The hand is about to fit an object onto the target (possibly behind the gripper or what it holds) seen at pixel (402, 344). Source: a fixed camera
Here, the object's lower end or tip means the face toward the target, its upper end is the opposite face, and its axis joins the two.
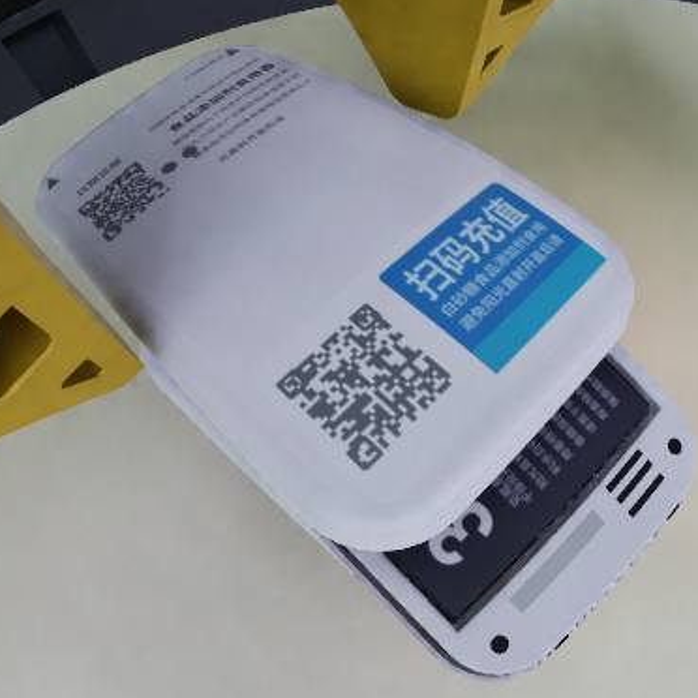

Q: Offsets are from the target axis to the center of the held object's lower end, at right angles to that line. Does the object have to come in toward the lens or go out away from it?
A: in
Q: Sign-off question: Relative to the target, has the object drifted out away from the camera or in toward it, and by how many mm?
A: Out away from the camera, 23.2 mm
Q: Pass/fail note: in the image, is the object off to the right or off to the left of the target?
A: Off to the left
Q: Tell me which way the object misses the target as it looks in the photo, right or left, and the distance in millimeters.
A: Left, 15.5 millimeters
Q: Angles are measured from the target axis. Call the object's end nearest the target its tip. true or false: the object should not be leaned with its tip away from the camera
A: false
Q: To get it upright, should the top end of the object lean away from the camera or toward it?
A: toward
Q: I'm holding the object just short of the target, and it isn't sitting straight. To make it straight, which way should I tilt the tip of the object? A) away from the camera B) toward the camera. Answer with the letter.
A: A
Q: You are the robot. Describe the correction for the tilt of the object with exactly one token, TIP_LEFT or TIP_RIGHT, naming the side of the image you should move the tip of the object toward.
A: TIP_LEFT
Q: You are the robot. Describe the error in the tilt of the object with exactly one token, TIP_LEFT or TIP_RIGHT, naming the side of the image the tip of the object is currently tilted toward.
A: TIP_RIGHT
